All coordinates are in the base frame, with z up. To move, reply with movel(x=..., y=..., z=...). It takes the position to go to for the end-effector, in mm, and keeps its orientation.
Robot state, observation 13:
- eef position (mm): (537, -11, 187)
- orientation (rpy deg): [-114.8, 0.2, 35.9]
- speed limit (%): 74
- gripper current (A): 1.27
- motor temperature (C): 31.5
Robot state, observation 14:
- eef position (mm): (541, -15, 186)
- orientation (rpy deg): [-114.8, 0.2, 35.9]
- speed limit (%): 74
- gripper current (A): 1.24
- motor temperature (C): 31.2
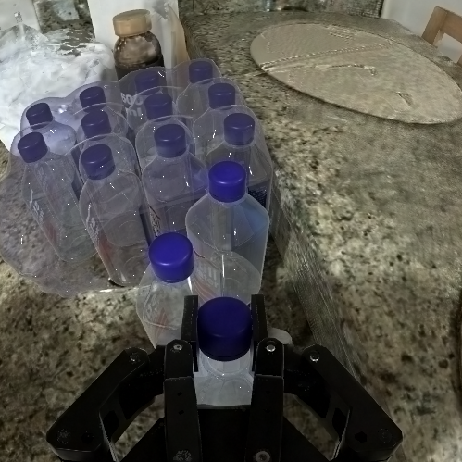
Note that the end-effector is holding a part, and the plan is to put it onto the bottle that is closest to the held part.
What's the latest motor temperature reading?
31.2 C

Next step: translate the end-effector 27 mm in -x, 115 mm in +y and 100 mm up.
movel(x=514, y=100, z=286)

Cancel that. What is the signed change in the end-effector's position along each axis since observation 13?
(4, -4, -1)
